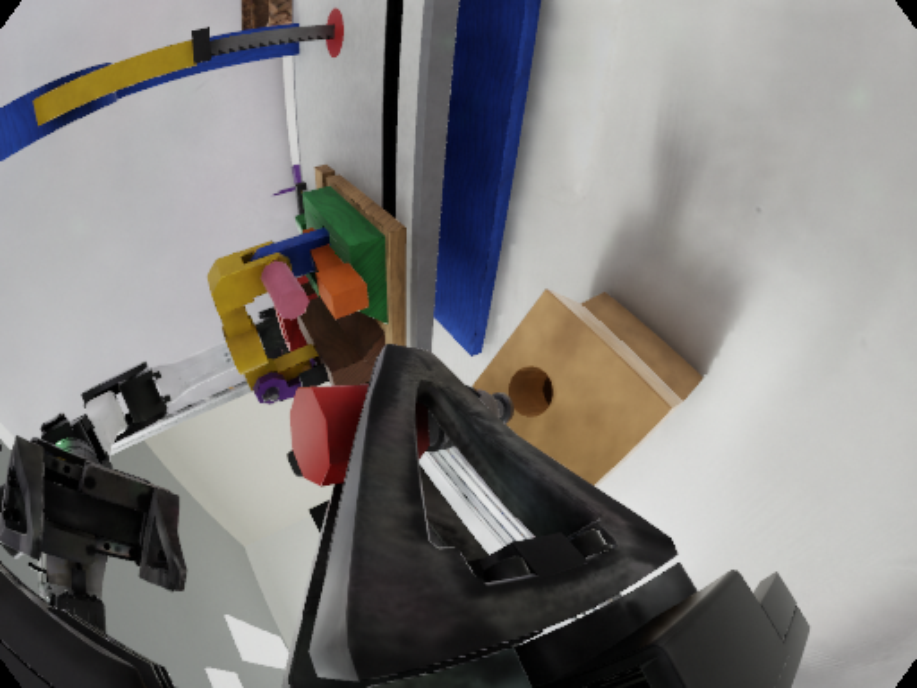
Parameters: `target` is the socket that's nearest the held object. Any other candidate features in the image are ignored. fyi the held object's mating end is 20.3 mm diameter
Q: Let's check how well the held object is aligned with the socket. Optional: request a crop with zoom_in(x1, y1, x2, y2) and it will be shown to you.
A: zoom_in(390, 290, 580, 480)
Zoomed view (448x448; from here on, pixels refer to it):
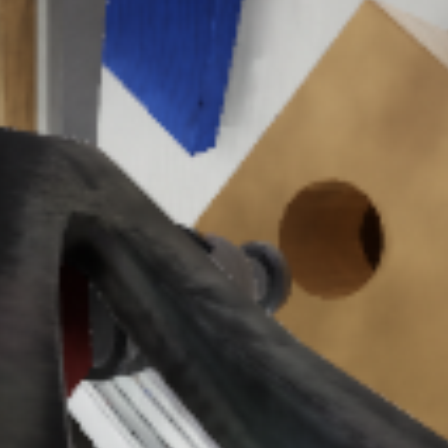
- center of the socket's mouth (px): (329, 239)
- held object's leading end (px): (264, 277)
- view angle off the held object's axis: 38 degrees
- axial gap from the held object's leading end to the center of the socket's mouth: 1.7 cm

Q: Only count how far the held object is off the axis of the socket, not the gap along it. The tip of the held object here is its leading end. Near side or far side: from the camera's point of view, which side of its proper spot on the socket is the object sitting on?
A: Far side

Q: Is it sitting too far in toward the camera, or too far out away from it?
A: Too far out away from it

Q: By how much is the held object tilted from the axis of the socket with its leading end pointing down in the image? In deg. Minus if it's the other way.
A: -2

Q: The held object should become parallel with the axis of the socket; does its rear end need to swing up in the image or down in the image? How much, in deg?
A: up, 2 degrees

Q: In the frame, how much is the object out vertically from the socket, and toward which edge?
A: 5 mm, toward the bottom edge

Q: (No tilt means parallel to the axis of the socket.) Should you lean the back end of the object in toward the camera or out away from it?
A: toward

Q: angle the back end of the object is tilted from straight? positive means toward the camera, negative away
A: -5°
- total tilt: 5 degrees
